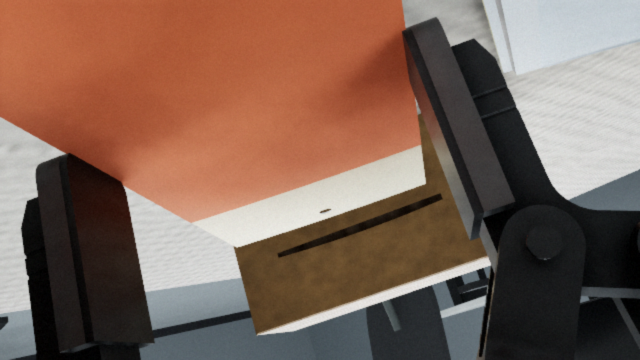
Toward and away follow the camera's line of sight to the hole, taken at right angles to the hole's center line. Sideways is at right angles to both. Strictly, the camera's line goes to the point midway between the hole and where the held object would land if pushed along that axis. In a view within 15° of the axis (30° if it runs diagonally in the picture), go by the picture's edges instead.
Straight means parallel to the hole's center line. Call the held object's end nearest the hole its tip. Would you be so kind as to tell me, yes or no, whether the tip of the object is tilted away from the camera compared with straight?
Yes
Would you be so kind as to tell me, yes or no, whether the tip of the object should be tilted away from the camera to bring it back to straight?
No
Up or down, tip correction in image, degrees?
Up 8°
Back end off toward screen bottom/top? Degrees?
Toward screen top, 8°
